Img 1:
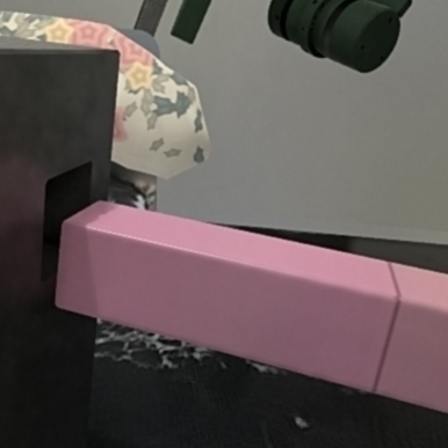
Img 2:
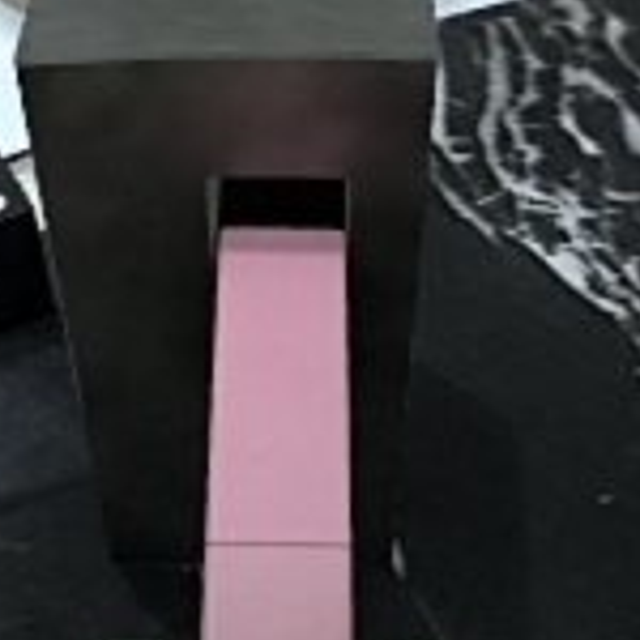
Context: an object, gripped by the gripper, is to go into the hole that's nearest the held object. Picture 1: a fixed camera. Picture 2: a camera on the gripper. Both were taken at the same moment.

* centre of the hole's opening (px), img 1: (68, 218)
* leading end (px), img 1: (76, 250)
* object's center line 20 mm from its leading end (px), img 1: (208, 282)
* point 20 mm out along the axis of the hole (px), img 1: (201, 247)
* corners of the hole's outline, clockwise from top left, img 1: (45, 180), (92, 160), (85, 249), (40, 284)
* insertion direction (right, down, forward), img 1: [-0.95, -0.19, 0.27]
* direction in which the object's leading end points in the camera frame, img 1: [-0.95, -0.20, 0.25]
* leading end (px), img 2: (281, 267)
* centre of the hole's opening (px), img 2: (278, 227)
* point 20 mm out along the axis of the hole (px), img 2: (274, 357)
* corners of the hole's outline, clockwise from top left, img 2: (205, 177), (350, 177), (346, 275), (212, 274)
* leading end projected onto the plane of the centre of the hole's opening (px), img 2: (282, 258)
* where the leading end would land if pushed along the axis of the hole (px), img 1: (66, 248)
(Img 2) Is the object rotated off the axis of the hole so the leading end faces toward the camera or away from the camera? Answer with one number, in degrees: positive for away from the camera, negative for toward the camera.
-1
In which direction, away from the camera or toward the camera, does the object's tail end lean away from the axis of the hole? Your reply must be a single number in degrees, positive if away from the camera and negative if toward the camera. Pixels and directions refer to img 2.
1
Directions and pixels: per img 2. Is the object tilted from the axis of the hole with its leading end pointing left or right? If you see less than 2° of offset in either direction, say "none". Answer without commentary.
none
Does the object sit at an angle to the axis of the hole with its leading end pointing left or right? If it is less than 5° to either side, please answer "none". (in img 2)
none
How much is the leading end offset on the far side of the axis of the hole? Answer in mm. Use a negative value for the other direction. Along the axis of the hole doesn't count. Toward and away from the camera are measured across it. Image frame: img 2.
4.7
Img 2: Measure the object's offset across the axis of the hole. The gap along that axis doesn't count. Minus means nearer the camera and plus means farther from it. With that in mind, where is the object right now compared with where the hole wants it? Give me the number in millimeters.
+4.7 mm
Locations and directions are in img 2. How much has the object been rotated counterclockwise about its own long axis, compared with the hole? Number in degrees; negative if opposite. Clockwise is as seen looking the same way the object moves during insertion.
-1
